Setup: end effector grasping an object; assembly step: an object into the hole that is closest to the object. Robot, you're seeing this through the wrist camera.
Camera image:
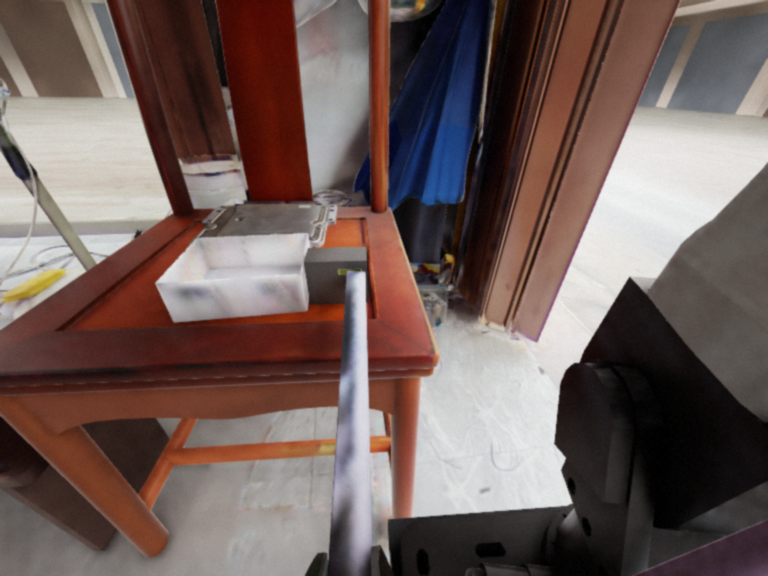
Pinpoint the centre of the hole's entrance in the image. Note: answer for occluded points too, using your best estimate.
[350, 271]

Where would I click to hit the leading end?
[356, 272]

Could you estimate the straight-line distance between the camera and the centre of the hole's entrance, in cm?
34.1 cm

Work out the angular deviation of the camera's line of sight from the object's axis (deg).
33

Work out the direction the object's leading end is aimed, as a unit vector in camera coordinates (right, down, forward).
[-0.06, -0.59, 0.81]

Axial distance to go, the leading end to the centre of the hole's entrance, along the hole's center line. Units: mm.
6 mm

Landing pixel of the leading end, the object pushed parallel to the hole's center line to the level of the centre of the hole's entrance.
[356, 269]

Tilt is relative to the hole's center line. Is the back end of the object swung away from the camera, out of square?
Yes

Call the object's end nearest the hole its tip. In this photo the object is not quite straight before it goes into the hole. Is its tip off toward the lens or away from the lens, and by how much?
Toward the lens, 2°

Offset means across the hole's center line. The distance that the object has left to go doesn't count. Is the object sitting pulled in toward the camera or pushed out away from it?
Pulled in toward the camera, 3 mm.

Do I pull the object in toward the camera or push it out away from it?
Push it out away from the camera, 3 mm.

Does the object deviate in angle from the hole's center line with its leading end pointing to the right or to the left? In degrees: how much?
0 deg

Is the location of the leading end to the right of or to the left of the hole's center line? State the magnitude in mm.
6 mm right

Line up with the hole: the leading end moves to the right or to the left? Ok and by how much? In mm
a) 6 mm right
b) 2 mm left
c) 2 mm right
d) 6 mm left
d
